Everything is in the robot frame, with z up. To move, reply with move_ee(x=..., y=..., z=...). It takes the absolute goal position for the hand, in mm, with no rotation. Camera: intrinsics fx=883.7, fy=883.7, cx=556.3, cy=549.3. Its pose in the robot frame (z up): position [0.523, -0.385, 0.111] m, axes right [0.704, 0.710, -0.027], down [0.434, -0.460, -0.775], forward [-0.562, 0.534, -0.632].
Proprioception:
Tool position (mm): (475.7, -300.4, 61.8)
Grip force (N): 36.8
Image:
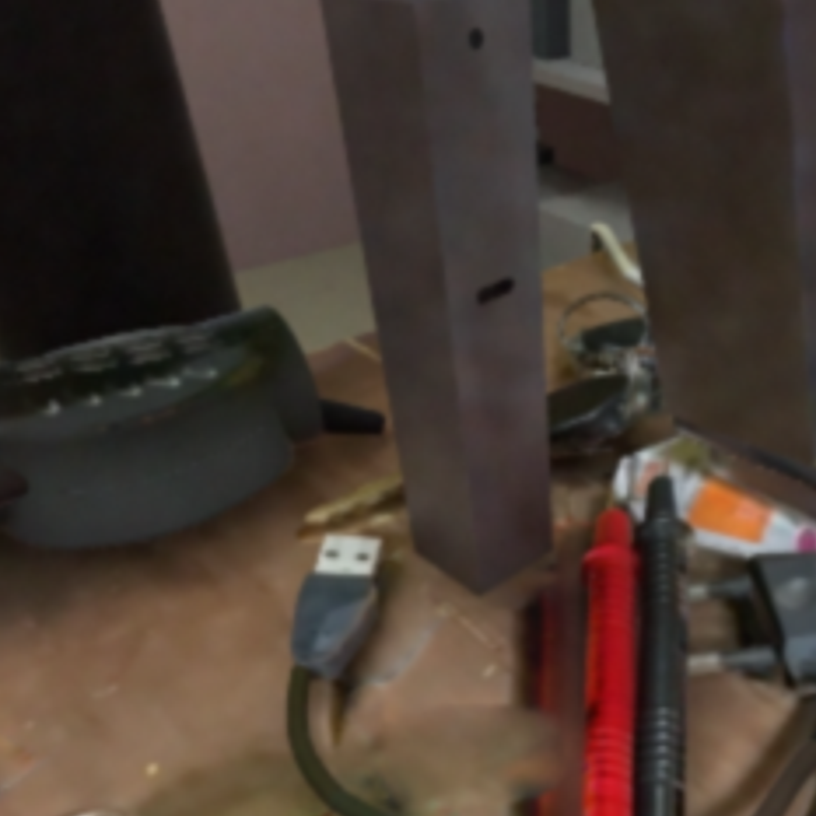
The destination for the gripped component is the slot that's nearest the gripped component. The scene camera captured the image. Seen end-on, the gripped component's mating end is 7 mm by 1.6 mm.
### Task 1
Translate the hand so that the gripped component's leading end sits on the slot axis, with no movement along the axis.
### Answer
move_ee(x=475.7, y=-298.5, z=59.7)
